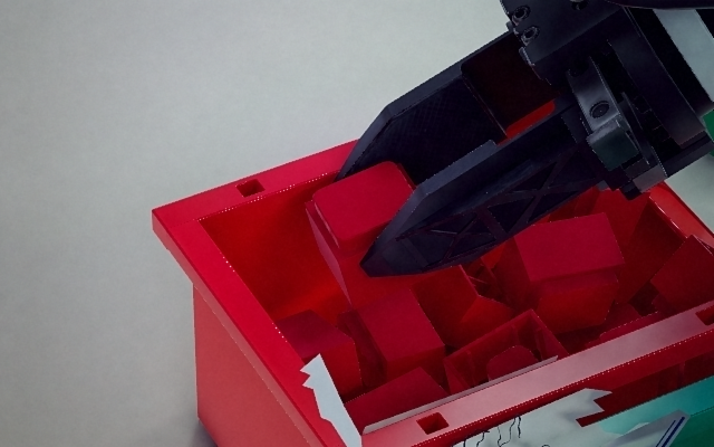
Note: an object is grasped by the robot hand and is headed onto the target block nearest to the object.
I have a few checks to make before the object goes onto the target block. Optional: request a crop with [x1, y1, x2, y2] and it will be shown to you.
[260, 170, 510, 420]
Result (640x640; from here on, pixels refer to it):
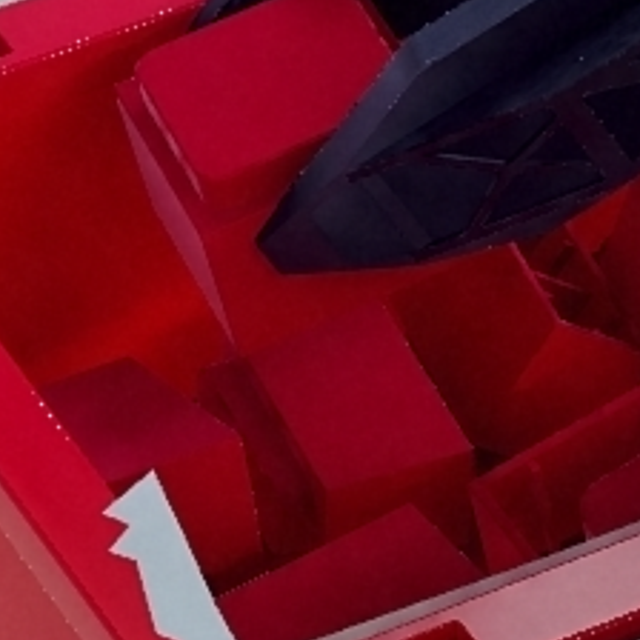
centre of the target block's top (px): (347, 384)
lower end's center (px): (319, 228)
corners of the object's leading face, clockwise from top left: (151, 206), (395, 102), (491, 251), (240, 359)
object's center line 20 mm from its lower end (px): (278, 98)
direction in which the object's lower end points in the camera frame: [0.24, 0.74, 0.63]
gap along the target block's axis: 24.9 mm
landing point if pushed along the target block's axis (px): (315, 386)
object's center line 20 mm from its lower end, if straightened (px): (322, 97)
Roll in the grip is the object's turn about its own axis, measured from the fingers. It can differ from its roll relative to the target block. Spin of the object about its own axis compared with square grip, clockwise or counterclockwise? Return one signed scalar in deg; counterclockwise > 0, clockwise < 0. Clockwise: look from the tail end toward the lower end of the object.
7
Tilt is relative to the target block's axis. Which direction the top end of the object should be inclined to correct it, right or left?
It should be inclined to the right.
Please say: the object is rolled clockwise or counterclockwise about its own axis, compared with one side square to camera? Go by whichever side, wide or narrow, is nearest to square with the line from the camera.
counterclockwise
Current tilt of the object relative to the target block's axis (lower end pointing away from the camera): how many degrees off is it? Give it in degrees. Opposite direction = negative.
-1
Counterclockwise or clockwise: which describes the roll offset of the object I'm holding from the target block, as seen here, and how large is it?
Clockwise, 2°.
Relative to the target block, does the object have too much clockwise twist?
Yes.
